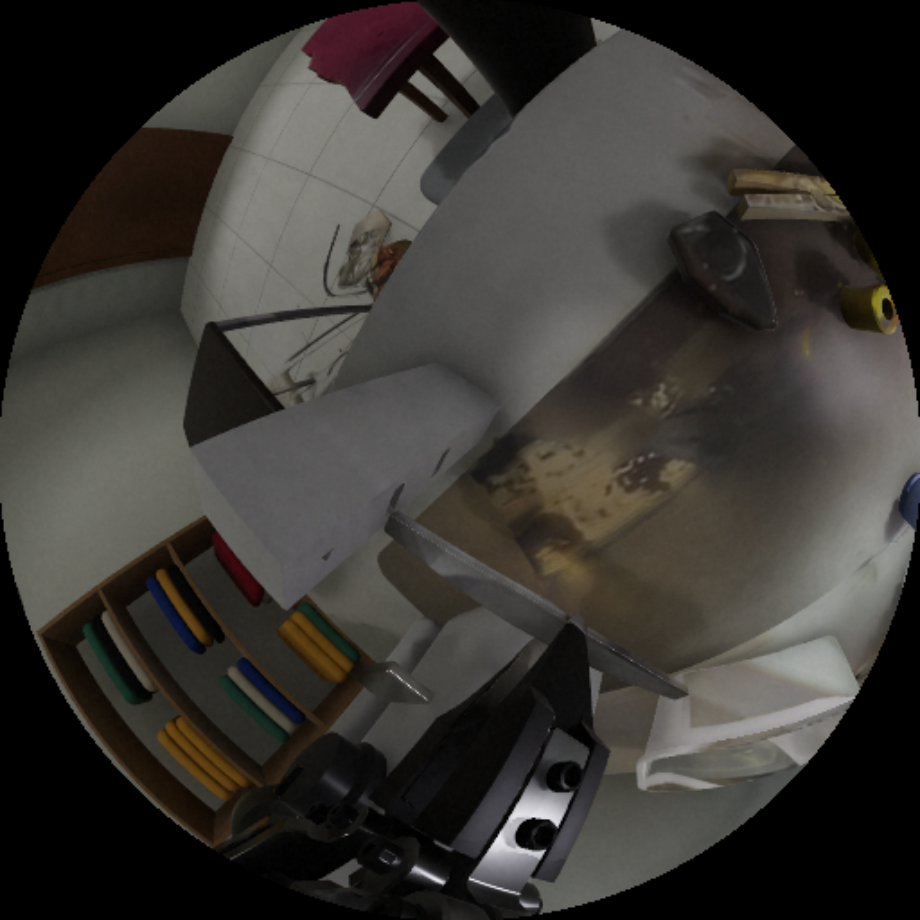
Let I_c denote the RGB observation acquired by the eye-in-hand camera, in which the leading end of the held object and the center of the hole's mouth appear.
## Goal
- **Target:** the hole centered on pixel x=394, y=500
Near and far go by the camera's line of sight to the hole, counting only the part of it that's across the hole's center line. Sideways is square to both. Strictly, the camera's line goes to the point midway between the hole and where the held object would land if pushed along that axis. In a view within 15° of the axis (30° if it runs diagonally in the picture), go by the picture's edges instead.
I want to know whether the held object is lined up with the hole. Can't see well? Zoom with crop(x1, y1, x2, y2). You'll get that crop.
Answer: crop(340, 440, 520, 620)
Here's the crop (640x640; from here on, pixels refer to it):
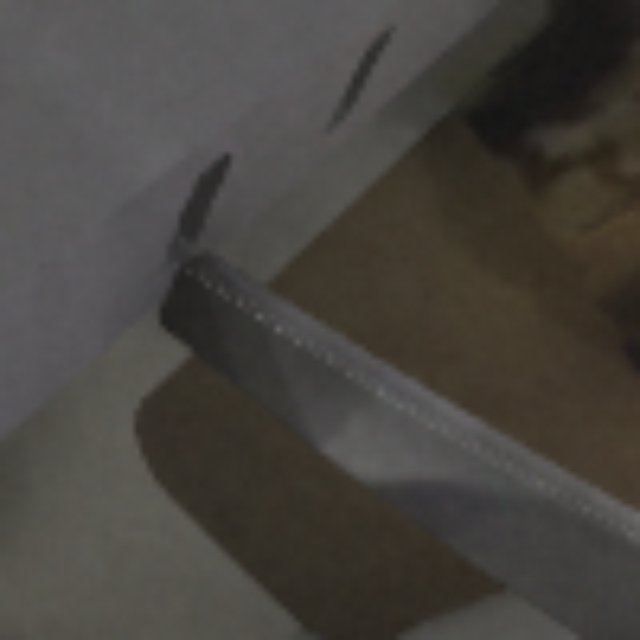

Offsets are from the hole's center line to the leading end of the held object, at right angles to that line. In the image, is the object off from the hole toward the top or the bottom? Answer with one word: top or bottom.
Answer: bottom

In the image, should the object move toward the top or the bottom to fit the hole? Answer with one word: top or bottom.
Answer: top

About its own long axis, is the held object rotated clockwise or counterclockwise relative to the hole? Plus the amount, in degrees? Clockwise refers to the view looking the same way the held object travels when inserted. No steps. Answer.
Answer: 11° clockwise

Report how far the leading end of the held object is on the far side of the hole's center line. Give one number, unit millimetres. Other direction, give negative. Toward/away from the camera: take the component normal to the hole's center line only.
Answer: 8.7

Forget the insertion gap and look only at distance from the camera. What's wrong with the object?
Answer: Too far from the camera.

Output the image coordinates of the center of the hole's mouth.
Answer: [195, 213]

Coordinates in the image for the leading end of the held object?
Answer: [177, 282]

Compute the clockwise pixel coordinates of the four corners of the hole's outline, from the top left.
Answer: [198, 175], [238, 144], [193, 246], [156, 278]

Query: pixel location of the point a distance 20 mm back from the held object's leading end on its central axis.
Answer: [396, 439]

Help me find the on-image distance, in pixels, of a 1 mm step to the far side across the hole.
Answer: 3.7

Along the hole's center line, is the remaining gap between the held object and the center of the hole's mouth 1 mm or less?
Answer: Yes

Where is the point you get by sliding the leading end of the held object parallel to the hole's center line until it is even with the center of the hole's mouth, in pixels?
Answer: [177, 282]
